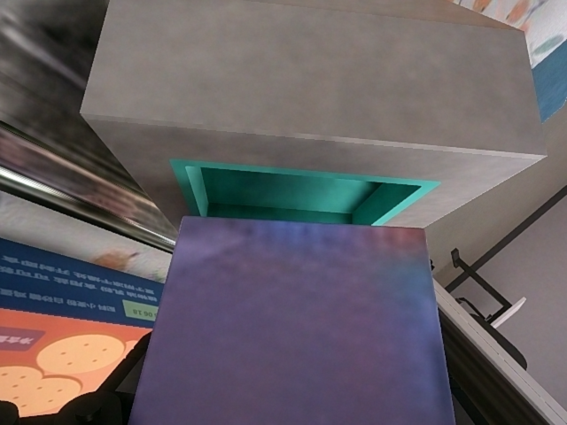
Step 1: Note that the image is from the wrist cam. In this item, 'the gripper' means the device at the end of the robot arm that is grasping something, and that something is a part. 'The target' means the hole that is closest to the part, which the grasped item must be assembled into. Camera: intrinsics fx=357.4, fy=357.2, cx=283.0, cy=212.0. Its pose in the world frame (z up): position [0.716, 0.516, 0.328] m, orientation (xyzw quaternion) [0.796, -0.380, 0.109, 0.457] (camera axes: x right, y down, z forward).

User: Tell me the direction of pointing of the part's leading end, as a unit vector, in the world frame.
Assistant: [0.55, -0.21, -0.81]

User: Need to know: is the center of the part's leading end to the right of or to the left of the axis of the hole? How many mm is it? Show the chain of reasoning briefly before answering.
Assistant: Leading end at (293, 267), hole at (289, 212)
Gap along the axis ≈ 21.3 mm
Pushed straight in, it lands at (296, 212)
Its miss has a component of 7.3 px to the right
Scale that way ≈ 2.62 px/mm
Offset = 7.3 / 2.62 = 2.8 mm
Answer: Right, 2.8 mm

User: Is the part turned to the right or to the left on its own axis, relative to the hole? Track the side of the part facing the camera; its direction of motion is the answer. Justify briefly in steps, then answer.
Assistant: Across its leading end, its midline runs from (195, 262) to (393, 273)
Matched to the hole, that would run from (194, 258) to (390, 277)
So it's rolled about 5° to the left
Answer: Left

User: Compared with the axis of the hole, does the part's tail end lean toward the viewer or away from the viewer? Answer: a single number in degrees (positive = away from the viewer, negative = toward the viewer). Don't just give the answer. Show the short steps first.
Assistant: If it were straight, the part would be seen about 81° from end-on
It's seen about 67° from end-on
Its tail end leans 81 - 67 = 14° toward the viewer, so its leading end points away from the viewer
Answer: -14

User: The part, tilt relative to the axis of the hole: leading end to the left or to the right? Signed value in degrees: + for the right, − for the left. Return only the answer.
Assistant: 0

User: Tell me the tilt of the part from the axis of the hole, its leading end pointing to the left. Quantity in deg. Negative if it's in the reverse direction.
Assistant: 0
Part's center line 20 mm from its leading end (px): (290, 323)
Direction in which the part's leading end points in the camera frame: [0.06, -0.85, 0.52]
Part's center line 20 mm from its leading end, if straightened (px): (290, 325)
